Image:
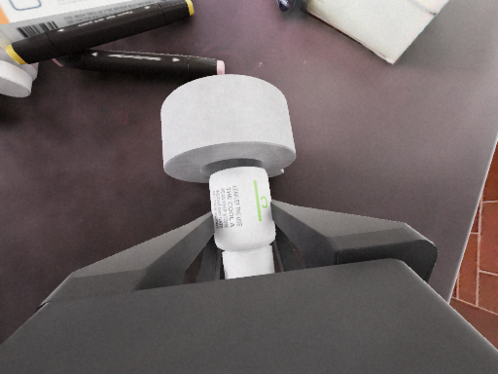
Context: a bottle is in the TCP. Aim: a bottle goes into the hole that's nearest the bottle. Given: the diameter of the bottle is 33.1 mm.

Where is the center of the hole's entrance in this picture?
(232, 169)
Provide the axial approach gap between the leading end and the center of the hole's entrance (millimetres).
5.1 mm
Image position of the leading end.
(237, 173)
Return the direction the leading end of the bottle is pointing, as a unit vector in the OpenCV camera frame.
[-0.13, -0.98, 0.17]
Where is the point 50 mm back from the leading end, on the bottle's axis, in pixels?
(248, 264)
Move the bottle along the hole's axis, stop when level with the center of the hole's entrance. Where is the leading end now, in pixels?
(236, 165)
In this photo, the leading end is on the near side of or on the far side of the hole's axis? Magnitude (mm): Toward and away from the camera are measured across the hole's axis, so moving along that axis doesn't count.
Unclear from this view: probably between 12.0 mm to the near side and 2.0 mm to the near side. A closer look or another angle would help.
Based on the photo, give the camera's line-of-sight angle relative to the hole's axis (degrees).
74.3°
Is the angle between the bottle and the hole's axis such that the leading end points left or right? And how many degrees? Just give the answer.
left, 0.1°
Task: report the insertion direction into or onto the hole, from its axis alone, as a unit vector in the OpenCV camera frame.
[-0.13, -0.98, 0.17]
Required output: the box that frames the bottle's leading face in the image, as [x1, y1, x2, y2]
[209, 165, 265, 180]
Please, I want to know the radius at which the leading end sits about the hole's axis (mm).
7.4 mm
